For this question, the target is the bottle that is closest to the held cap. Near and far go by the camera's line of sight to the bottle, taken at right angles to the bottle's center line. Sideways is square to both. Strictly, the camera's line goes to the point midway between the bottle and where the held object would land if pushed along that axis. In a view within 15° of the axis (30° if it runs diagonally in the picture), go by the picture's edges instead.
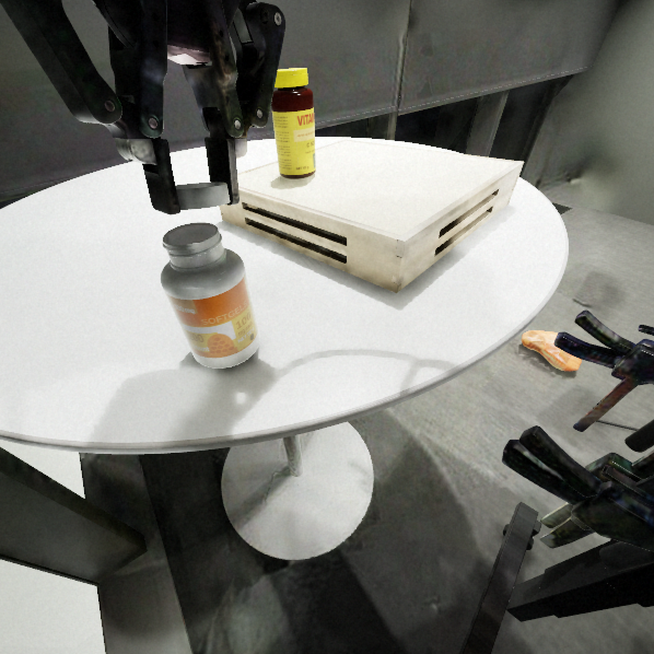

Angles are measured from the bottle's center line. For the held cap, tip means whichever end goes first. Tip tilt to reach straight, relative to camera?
10° away from the camera.
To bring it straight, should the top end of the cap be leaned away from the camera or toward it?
Lean it 10 degrees toward the camera.
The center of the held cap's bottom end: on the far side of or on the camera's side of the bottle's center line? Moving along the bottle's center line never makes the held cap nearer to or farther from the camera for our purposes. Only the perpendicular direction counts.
Far side
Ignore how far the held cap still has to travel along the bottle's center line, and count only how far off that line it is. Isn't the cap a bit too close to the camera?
No
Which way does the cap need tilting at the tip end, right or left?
Right
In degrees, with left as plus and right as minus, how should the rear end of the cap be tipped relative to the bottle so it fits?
+5°
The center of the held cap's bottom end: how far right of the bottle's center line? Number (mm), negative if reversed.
10
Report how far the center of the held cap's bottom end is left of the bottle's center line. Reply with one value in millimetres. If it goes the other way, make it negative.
-10
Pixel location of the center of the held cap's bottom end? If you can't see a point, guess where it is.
(198, 204)
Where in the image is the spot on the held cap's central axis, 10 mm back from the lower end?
(194, 187)
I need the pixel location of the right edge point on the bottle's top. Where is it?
(217, 227)
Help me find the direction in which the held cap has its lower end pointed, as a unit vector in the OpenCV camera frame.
[0.05, 0.85, 0.53]
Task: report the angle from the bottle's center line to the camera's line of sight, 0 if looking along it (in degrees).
69°
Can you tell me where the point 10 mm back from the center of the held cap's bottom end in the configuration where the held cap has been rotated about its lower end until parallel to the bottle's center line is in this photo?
(193, 188)
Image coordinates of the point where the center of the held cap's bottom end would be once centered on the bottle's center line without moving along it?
(184, 214)
